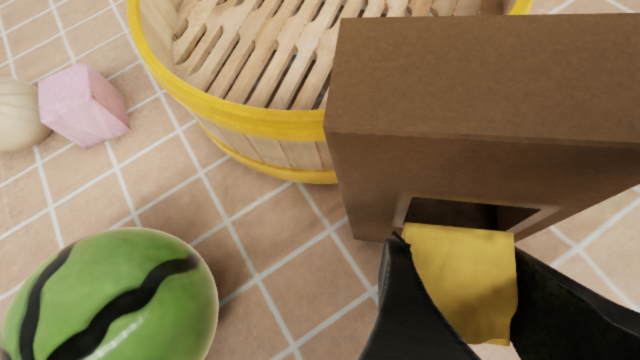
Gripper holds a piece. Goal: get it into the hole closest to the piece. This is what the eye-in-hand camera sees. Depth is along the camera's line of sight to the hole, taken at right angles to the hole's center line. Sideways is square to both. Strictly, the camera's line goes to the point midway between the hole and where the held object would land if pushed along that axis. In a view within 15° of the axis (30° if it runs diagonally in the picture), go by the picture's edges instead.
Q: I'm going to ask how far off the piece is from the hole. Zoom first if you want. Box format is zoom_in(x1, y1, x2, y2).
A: zoom_in(360, 120, 600, 360)
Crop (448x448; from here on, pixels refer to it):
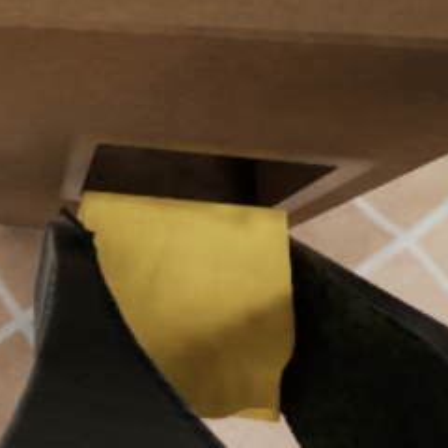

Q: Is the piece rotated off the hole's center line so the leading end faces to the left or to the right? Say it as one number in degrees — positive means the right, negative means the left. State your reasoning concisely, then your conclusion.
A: Leading end at (165, 213)
20 mm back along its center line: (163, 316)
If it were straight, that would be at (164, 316)
The difference has a component of 0.5 px to the left
At about 5.61 px/mm, that's 0.5 / 5.61 = 0.1 mm
Its back end leans asin(0.1 / 20) = 0° that way
So: 0

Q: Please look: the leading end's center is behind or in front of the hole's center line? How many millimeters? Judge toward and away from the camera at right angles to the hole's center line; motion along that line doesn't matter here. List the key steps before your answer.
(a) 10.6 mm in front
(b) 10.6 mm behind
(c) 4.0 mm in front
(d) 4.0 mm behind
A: Leading end at (165, 213), hole at (186, 184)
Gap along the axis ≈ 3.4 mm
Pushed straight in, it lands at (165, 197)
Its miss has a component of 14.3 px away from the viewer
Scale that way ≈ 1.35 px/mm
Offset = 14.3 / 1.35 = 10.6 mm
So: b

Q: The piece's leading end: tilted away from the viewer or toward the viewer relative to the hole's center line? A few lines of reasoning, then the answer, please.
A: If it were straight, the piece would be seen about 77° from end-on
It's seen about 80° from end-on
Its back end leans 80 - 77 = 3° away from the viewer, so its leading end points toward the viewer
So: toward

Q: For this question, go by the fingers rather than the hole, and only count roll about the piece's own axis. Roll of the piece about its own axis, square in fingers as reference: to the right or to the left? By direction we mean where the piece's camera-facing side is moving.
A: left

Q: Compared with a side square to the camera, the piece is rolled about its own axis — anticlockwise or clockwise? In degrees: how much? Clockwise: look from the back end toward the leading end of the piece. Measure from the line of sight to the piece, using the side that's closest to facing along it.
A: clockwise, 9°

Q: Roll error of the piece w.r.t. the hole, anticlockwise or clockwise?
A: anticlockwise

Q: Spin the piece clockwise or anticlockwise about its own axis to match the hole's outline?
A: clockwise
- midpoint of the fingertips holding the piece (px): (157, 260)
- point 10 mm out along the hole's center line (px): (186, 237)
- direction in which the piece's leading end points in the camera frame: [0.13, -0.95, 0.29]
